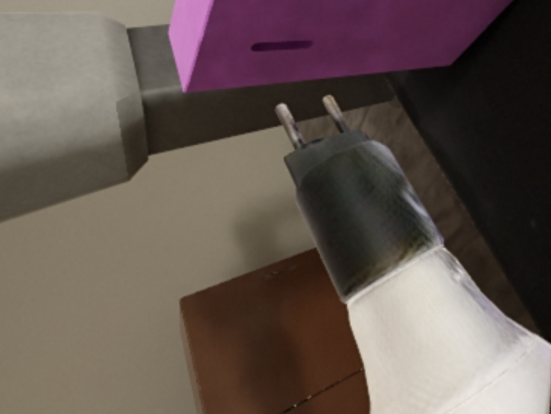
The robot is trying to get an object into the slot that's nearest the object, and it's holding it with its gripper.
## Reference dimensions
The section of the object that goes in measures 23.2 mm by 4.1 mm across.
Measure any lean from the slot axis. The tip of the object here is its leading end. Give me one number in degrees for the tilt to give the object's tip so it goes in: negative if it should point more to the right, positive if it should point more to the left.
-5°
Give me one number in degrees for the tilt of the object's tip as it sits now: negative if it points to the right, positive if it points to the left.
+5°
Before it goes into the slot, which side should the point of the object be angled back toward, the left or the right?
It should be angled back toward the right.
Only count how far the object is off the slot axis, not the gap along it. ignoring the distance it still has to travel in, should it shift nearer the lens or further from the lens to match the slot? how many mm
nearer the lens, 7.2 mm
